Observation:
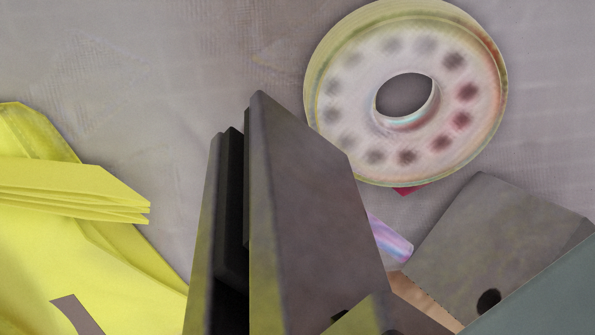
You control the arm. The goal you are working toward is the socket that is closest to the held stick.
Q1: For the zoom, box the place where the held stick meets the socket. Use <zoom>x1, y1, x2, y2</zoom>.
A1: <zoom>300, 115, 520, 335</zoom>
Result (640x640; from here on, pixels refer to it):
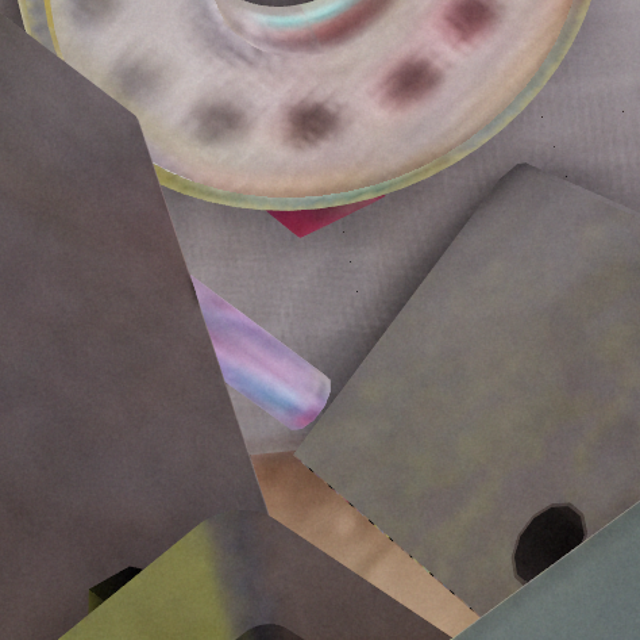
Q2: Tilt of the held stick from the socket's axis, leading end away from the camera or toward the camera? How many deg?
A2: Toward, 1°
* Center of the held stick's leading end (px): (308, 402)
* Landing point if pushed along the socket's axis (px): (508, 549)
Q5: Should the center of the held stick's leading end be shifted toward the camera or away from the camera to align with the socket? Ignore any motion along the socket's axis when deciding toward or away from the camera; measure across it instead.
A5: Toward
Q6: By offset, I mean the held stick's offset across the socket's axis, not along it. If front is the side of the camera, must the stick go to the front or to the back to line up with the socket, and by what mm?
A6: To the front, 4.2 mm.
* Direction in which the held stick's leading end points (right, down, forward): [0.75, 0.55, 0.37]
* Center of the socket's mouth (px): (548, 545)
